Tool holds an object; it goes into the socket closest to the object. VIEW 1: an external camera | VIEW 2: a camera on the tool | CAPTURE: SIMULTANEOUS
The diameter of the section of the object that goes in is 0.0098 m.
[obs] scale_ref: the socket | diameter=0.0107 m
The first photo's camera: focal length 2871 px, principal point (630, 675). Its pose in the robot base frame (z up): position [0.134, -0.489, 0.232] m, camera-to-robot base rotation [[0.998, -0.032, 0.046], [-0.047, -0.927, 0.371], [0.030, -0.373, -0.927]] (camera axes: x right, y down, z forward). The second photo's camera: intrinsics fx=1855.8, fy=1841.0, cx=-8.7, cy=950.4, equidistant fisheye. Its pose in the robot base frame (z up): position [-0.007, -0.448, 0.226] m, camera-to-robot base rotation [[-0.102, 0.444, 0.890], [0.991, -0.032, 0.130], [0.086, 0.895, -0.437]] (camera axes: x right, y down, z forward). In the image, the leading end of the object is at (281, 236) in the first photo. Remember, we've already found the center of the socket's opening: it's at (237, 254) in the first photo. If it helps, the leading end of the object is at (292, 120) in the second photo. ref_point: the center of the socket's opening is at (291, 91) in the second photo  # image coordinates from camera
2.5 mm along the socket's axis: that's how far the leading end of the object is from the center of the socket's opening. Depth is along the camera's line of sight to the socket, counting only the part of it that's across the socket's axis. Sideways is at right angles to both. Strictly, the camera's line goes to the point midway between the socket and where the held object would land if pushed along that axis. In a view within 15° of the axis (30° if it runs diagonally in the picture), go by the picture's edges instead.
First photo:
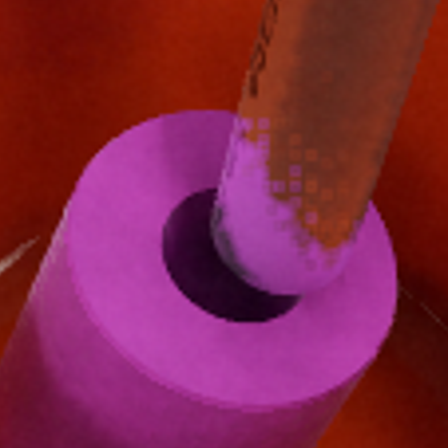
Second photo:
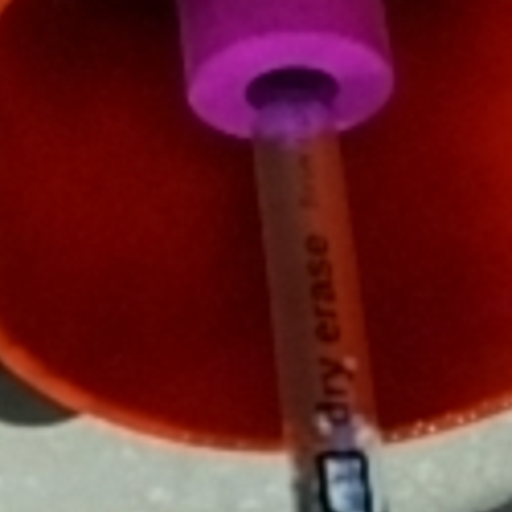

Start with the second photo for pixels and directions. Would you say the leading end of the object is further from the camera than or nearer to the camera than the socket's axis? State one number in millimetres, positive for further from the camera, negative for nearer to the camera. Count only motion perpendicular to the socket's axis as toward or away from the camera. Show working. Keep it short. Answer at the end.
The second photo: leading end at (292, 120), socket at (291, 91)
The first photo: leading end at (281, 236), socket at (237, 254)
Let g be the gap along the axis, d the offset away from the second photo's camera, and s the offset to the right in the second photo
s ≈ -0.3 mm
In the second photo it looks 3.5 mm out along the axis: 0.85 g + 0.52 d = 3.5
In the first photo it looks 2.0 mm across the axis (right is positive): 0.73 d - 0.69 s = 2.0
Solving: g = 2.6 mm, d = 2.5 mm
Answer: 2.5

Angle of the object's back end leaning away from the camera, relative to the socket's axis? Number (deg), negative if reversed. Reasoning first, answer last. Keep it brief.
If it were straight, the object would be seen about 59° from end-on
It's seen about 51° from end-on
Its back end leans 59 - 51 = 8° nearer to the camera, so its leading end points further from the camera
Answer: -8
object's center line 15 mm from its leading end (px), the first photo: (314, 125)
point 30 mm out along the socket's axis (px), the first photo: (369, 13)
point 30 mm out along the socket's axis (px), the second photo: (319, 323)
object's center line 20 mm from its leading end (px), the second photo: (310, 259)
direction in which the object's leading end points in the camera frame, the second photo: [-0.02, -0.97, 0.24]
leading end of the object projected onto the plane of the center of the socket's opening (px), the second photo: (290, 102)
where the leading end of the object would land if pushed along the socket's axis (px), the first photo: (271, 254)
